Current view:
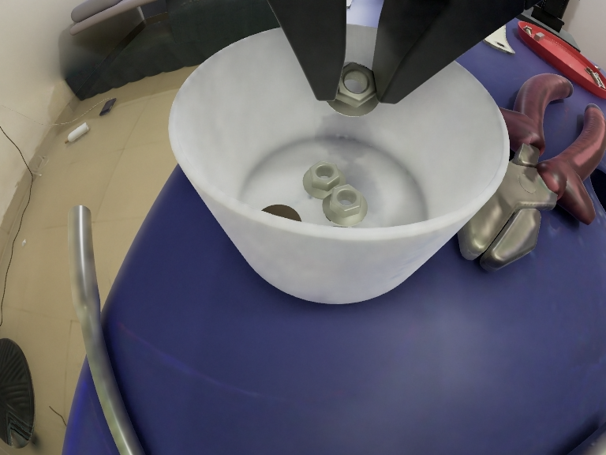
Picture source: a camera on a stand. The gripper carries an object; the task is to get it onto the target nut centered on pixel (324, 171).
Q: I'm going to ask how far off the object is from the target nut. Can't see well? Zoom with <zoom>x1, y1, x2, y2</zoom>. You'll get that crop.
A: <zoom>240, 30, 420, 210</zoom>
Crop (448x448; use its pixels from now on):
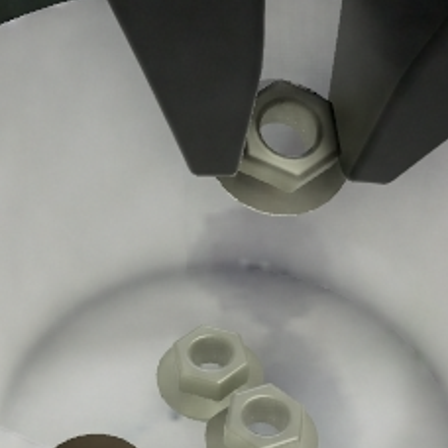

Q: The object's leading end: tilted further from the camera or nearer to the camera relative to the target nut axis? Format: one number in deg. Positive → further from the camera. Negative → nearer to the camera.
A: +36

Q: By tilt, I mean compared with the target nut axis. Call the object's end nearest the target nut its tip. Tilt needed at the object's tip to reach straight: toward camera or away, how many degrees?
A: Toward, 36°

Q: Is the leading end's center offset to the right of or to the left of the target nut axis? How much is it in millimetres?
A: 6 mm right

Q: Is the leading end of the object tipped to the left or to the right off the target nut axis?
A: left

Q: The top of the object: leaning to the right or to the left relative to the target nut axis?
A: right

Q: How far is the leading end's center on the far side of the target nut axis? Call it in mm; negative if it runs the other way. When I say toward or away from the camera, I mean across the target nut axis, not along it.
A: +2

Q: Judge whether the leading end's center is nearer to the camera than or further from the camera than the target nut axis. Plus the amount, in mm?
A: 2 mm further
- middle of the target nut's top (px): (211,352)
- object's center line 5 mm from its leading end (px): (288,129)
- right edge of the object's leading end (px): (349,158)
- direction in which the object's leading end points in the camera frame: [-0.02, -0.15, 0.99]
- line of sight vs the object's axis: 22 deg
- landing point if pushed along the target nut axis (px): (257,344)
